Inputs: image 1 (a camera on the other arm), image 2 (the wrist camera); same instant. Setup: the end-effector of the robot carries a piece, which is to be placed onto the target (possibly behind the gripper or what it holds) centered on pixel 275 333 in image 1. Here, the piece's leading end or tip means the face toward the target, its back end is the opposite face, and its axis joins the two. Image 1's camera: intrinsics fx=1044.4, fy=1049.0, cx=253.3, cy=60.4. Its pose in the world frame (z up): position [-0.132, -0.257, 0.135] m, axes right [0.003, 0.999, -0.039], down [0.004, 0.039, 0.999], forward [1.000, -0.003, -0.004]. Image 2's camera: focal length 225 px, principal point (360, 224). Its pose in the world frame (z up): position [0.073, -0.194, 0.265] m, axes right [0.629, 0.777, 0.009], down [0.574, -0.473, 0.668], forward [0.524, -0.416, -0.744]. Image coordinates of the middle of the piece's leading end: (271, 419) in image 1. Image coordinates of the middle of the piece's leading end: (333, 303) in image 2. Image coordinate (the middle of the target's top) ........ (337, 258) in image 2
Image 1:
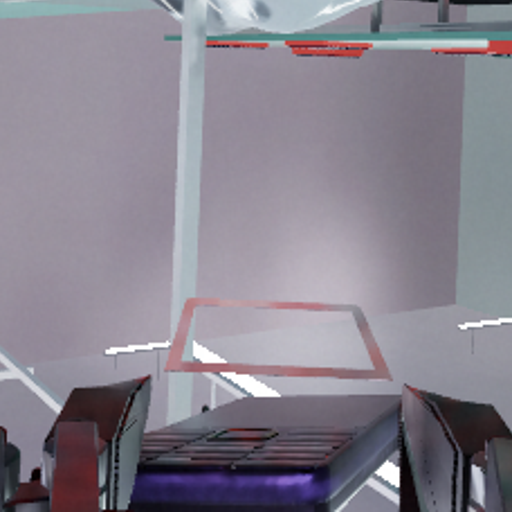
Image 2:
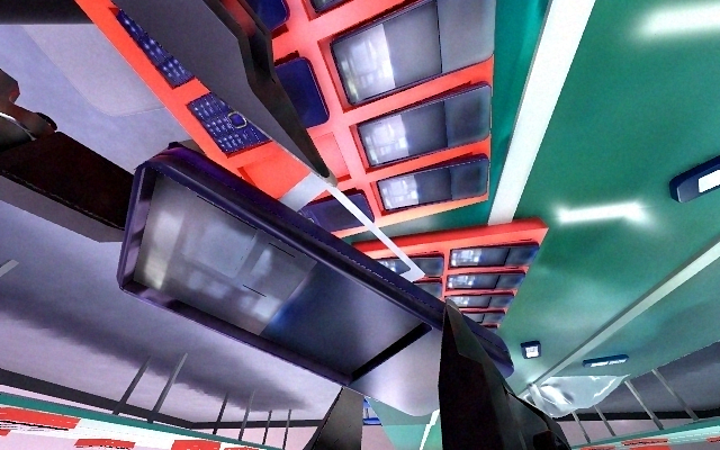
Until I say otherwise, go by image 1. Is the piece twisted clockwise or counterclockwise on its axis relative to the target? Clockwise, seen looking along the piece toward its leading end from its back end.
counterclockwise

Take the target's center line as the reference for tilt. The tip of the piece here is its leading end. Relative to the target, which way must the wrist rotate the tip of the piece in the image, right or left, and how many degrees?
Right, 4.7 degrees

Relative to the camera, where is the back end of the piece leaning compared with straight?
Toward the camera

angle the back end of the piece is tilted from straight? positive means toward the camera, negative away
+11.9°
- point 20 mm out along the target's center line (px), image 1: (272, 414)
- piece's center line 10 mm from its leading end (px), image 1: (272, 462)
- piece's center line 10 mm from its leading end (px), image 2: (328, 327)
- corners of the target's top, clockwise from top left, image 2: (230, 238), (316, 167), (427, 275), (349, 307)
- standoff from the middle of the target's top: 21 mm
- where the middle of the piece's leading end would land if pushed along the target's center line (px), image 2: (337, 258)
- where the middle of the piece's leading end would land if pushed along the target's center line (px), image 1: (274, 333)
